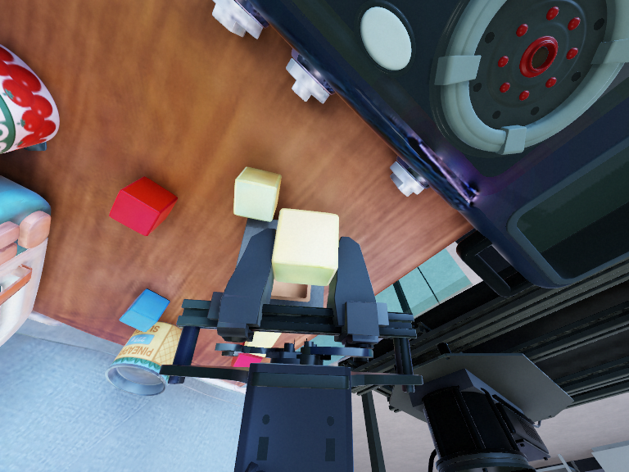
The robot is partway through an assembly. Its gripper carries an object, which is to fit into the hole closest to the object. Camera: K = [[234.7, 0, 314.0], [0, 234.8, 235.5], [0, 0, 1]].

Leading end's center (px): [303, 259]
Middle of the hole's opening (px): [285, 274]
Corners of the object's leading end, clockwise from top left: [281, 234], [330, 239], [328, 287], [274, 282]
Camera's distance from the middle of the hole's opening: 17.2 cm
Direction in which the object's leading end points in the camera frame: [-0.09, 0.47, 0.88]
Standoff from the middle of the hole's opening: 38 mm
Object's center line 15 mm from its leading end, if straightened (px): [305, 248]
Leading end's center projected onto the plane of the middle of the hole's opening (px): [300, 280]
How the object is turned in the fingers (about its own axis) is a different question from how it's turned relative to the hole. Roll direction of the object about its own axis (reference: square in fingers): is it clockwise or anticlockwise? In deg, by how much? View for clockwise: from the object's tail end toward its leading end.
2° clockwise
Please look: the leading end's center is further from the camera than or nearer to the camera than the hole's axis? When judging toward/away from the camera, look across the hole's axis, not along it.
Nearer
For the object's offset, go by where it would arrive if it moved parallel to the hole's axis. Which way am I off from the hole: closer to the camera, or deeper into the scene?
Closer to the camera.
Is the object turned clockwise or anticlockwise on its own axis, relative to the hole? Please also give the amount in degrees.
0°
